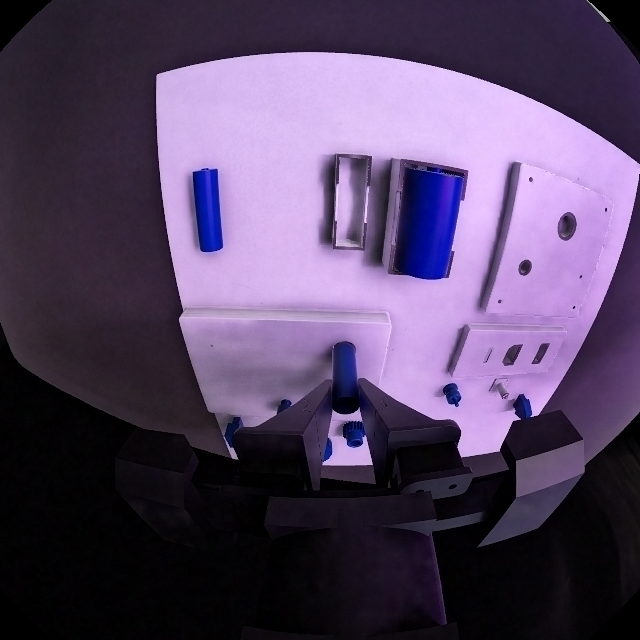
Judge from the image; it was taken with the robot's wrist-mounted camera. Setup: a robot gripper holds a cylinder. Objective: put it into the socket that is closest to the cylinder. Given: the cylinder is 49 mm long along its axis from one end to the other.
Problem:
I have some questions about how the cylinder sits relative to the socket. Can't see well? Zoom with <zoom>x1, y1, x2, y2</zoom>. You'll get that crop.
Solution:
<zoom>300, 310, 430, 440</zoom>
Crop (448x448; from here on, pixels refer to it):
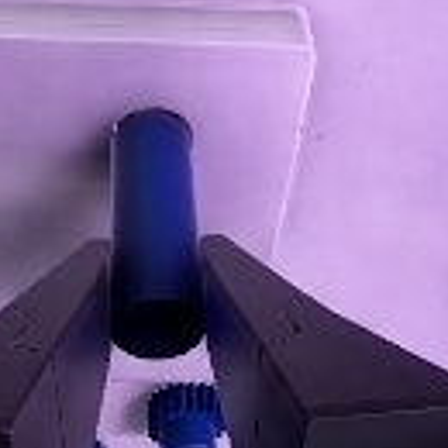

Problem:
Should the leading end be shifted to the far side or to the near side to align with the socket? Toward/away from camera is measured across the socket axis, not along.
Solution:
far side

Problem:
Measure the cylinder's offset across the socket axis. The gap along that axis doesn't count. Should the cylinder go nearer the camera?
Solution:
No

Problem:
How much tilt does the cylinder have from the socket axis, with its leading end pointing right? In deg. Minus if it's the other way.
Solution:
1
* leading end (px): [150, 141]
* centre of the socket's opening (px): [151, 141]
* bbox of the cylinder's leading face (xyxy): [111, 110, 190, 171]
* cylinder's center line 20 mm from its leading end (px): [153, 210]
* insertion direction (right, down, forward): [0.02, -0.55, 0.84]
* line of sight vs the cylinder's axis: 40°
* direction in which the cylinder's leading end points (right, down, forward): [0.03, -0.55, 0.83]
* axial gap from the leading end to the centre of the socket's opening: 3.7 mm
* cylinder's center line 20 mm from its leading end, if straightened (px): [156, 210]
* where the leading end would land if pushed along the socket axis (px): [149, 129]
